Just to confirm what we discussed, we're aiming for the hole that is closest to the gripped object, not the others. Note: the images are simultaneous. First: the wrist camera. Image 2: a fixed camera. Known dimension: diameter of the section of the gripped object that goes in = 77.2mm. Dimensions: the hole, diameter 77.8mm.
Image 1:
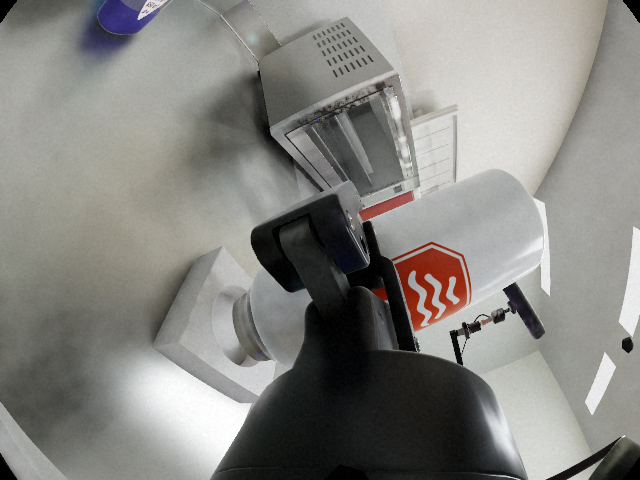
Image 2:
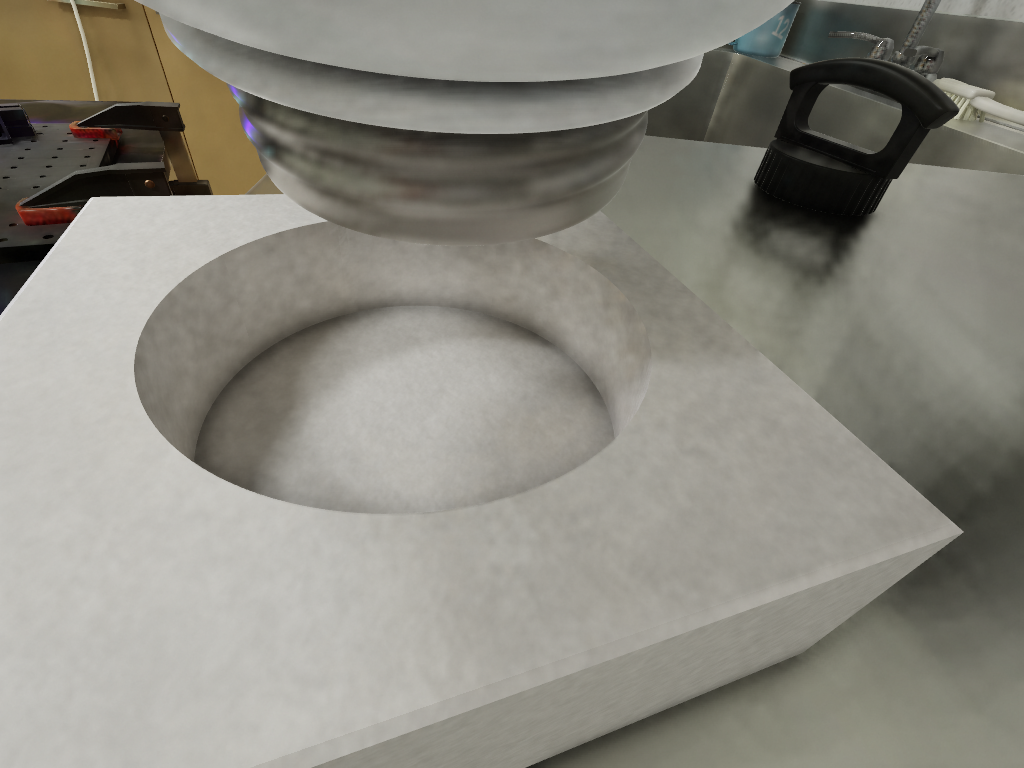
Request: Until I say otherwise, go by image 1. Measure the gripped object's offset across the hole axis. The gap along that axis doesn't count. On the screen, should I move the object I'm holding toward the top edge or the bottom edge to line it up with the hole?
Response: top
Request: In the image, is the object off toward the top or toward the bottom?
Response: Bottom
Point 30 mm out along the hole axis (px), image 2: (410, 105)
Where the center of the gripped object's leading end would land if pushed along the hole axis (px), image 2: (449, 266)
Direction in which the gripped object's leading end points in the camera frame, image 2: [-0.09, 0.62, 0.78]
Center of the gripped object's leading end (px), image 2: (451, 141)
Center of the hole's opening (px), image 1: (242, 325)
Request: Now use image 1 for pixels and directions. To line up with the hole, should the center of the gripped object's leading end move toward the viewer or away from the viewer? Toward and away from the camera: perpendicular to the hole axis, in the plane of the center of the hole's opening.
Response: Away
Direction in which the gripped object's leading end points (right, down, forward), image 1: [-0.91, 0.39, 0.12]
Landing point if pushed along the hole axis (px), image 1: (232, 333)
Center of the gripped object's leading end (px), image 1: (252, 328)
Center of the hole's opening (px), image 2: (417, 310)
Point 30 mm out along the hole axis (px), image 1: (268, 319)
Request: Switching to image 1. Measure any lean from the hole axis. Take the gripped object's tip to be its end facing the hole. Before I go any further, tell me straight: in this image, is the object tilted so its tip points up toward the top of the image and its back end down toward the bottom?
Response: No
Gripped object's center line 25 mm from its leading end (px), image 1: (278, 319)
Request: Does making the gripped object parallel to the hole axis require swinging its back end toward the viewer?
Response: Yes
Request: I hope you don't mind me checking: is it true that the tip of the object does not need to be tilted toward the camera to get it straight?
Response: Yes
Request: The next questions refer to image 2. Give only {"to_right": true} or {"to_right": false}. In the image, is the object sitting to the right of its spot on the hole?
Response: {"to_right": true}
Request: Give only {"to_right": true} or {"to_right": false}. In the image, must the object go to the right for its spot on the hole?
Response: {"to_right": false}
